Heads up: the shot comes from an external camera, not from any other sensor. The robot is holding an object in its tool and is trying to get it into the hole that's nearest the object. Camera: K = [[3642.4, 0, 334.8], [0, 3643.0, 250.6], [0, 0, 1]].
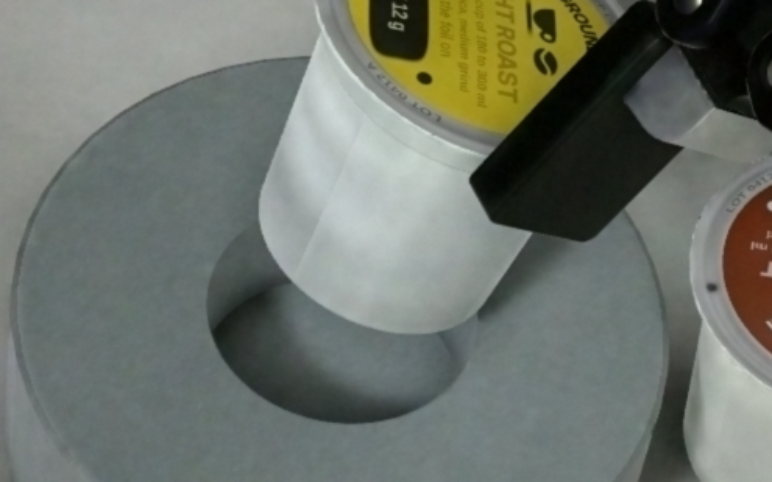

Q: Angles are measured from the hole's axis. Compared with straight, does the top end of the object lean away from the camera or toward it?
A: away
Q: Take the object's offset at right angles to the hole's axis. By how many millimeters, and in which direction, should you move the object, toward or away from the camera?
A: 5.9 mm toward the camera
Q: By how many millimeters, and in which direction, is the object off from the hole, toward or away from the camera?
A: 5.9 mm away from the camera
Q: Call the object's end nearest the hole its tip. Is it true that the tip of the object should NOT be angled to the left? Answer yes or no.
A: yes
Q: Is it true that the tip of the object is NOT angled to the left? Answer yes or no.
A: no
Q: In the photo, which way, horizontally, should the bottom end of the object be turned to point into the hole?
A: Right
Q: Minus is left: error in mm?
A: 2.9 mm
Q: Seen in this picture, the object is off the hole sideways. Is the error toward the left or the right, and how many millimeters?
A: Toward the right, 2.9 mm
